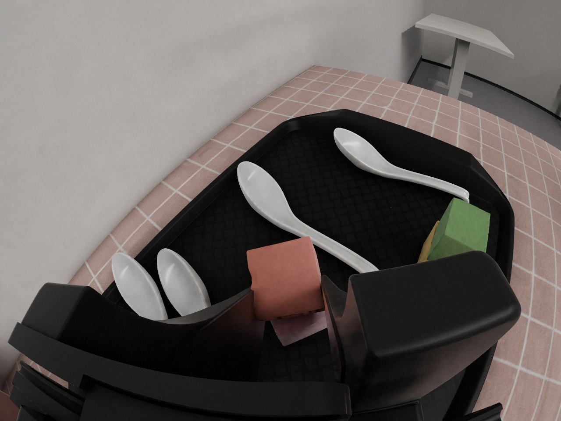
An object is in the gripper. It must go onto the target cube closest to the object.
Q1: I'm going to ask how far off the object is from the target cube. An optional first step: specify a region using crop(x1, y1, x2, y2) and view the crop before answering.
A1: crop(240, 210, 410, 380)
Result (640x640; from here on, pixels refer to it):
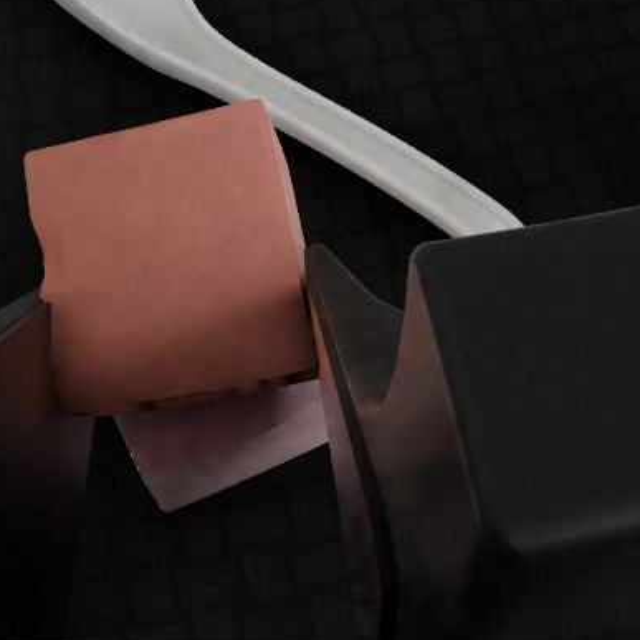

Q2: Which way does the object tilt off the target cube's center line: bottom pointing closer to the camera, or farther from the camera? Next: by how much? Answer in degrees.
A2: 12° farther

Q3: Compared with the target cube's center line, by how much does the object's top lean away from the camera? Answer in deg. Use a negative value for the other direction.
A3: -12

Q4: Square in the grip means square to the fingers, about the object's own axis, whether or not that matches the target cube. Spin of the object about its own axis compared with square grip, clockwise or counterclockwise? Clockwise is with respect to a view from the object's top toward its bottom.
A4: Counterclockwise

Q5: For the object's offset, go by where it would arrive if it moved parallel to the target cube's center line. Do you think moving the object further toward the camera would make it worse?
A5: No

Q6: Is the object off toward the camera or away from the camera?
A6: away from the camera

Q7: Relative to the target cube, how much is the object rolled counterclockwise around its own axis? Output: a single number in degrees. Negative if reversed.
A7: -16

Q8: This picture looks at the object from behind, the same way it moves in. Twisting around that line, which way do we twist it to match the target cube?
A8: Counterclockwise.

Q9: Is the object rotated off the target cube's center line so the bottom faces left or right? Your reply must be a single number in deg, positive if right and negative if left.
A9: 9

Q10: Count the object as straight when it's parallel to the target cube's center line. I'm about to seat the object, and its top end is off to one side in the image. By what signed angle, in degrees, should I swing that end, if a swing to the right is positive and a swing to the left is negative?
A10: 9°

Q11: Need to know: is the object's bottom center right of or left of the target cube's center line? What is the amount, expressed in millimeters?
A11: 4 mm right

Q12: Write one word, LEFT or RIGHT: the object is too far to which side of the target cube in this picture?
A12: RIGHT

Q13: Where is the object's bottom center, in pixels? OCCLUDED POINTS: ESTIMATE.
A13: [205, 286]

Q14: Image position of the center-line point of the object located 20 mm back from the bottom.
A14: [178, 269]

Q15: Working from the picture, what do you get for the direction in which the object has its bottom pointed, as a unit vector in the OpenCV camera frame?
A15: [0.24, 0.41, 0.88]

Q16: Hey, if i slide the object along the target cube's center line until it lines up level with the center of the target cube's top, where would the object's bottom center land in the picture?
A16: [208, 300]
